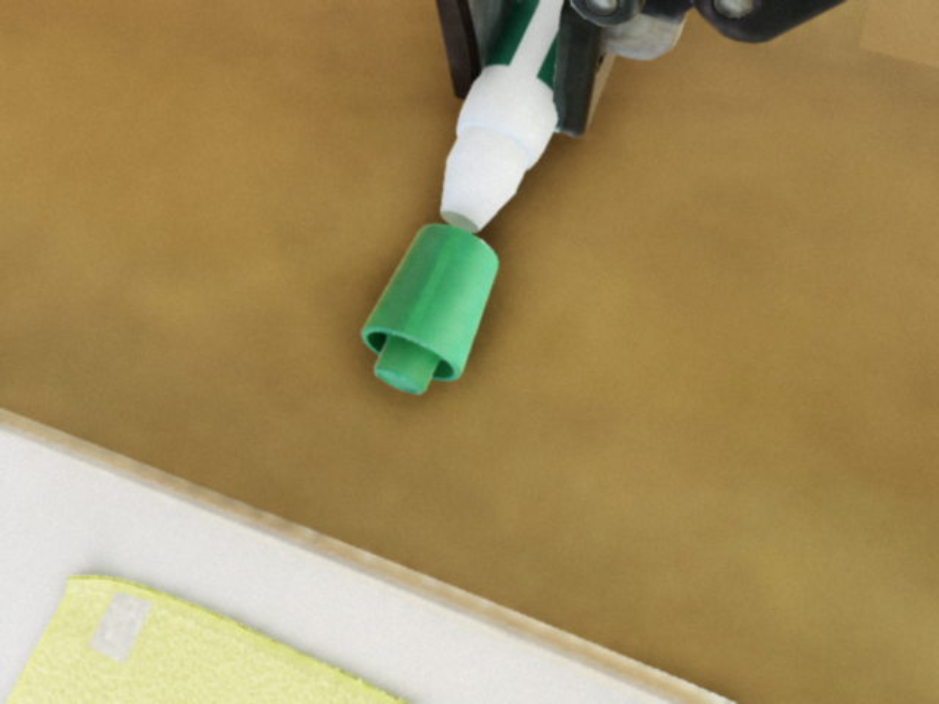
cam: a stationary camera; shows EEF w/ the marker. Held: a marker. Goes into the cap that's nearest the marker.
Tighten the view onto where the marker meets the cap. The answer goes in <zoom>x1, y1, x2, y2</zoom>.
<zoom>320, 10, 600, 290</zoom>
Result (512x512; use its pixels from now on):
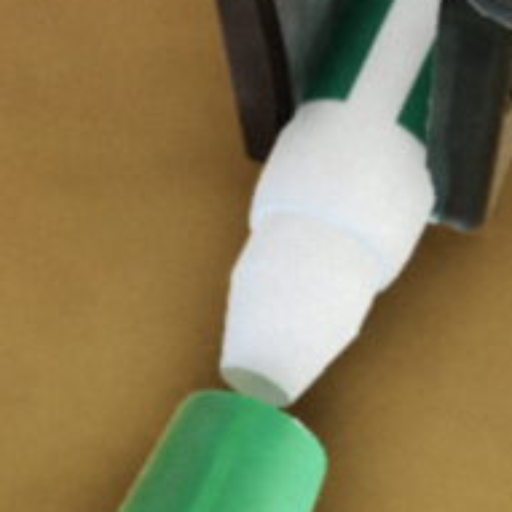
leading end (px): [255, 387]
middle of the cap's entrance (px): [253, 436]
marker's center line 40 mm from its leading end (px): [405, 68]
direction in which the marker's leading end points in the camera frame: [-0.40, 0.90, -0.18]
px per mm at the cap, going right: 9.8
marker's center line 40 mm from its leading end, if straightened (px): [388, 97]
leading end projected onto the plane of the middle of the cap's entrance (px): [237, 427]
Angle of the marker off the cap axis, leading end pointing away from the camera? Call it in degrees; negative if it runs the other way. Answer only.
8
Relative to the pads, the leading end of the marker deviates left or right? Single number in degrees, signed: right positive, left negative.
-1
